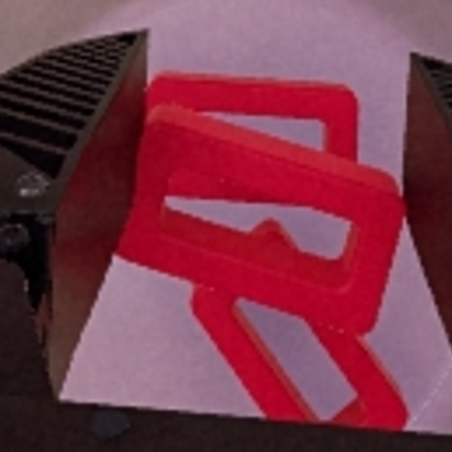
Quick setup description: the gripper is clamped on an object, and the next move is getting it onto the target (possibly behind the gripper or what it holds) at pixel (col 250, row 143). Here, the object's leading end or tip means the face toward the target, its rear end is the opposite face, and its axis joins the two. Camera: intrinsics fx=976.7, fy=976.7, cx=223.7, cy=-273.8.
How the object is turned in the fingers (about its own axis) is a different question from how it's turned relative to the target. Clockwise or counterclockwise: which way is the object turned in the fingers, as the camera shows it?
clockwise
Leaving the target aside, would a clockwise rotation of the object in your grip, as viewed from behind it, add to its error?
Yes
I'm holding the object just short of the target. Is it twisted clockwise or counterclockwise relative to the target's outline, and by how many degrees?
Clockwise, 13 degrees.
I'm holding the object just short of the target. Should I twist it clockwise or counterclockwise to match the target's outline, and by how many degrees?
Counterclockwise, 13 degrees.
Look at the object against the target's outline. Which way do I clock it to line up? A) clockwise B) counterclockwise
B
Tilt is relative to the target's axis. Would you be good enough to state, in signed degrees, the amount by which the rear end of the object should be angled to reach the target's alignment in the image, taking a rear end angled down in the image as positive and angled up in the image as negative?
-7°
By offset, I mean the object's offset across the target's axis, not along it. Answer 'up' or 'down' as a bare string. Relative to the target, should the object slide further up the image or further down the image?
up
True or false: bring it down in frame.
False
